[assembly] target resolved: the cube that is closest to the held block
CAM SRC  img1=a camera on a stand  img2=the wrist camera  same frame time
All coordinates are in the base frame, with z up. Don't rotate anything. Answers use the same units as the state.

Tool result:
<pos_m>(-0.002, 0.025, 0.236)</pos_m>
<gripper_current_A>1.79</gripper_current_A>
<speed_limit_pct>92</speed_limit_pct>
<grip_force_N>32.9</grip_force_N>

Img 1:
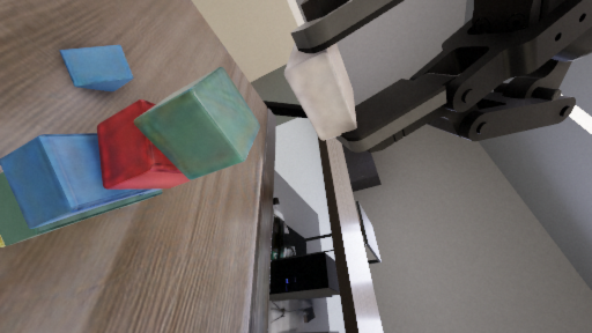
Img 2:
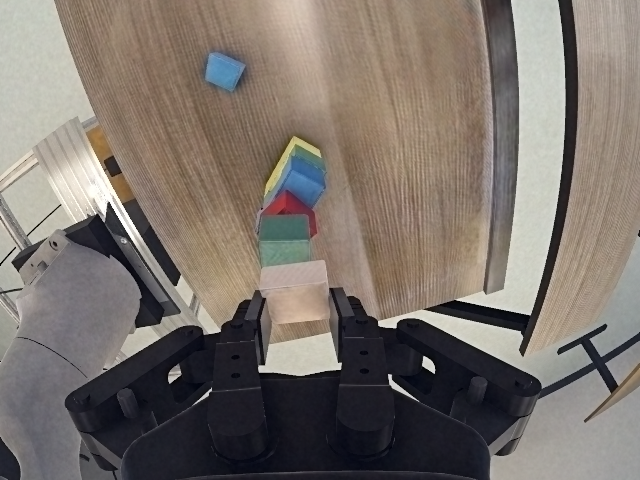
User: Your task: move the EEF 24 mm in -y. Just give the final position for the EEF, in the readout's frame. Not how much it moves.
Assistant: (-0.002, 0.001, 0.236)

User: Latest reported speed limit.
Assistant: 92%

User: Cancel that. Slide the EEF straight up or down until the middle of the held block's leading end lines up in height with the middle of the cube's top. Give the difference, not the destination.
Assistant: (0.000, 0.000, -0.028)
